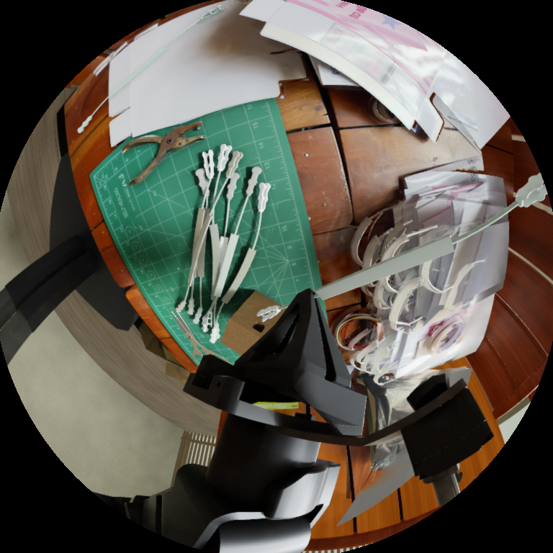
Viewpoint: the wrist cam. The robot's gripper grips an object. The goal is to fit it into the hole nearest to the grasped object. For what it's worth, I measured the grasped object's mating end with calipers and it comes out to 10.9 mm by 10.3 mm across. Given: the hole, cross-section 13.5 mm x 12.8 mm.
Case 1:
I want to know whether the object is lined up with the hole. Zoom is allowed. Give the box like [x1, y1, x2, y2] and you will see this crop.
[200, 260, 300, 360]
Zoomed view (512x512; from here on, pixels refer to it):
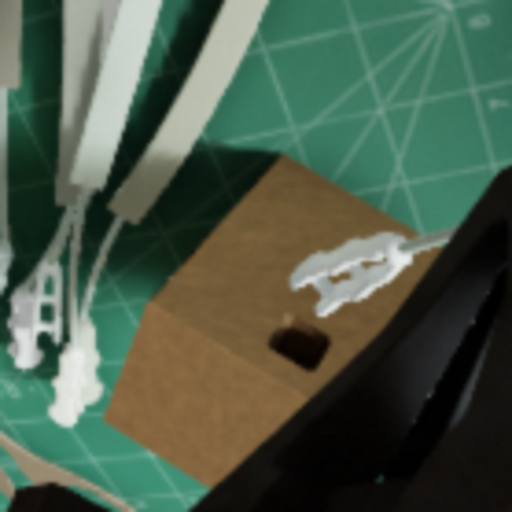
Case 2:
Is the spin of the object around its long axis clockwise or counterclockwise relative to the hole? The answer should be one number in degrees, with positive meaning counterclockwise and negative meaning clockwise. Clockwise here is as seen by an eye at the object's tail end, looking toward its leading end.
-4
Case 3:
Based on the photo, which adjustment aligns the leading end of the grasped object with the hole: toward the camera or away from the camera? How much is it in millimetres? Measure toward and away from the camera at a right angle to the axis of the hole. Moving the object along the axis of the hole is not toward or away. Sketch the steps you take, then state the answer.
Leading end at [311, 287], hole at [300, 342]
Gap along the axis ≈ 23.9 mm
Pushed straight in, it lands at [273, 358]
Its miss has a component of 27.1 px toward the camera
Scale that way ≈ 3.14 px/mm
Offset = 27.1 / 3.14 = 8.6 mm
=> 8.6 mm away
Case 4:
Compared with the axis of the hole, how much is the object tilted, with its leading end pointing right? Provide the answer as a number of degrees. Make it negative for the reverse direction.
-21
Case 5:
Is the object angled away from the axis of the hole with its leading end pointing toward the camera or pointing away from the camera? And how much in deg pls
23° away
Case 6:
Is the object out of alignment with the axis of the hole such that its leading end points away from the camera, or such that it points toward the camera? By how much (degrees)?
23° away
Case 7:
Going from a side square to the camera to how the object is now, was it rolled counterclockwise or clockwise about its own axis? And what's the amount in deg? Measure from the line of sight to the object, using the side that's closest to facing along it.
24° counterclockwise
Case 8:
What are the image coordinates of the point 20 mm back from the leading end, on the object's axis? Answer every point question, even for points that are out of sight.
[364, 267]
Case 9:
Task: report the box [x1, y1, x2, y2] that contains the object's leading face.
[283, 256, 338, 318]
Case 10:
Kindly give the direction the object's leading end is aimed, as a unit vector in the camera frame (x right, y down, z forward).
[-0.56, 0.35, 0.75]
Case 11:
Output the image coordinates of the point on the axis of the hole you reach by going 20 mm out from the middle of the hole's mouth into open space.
[332, 284]
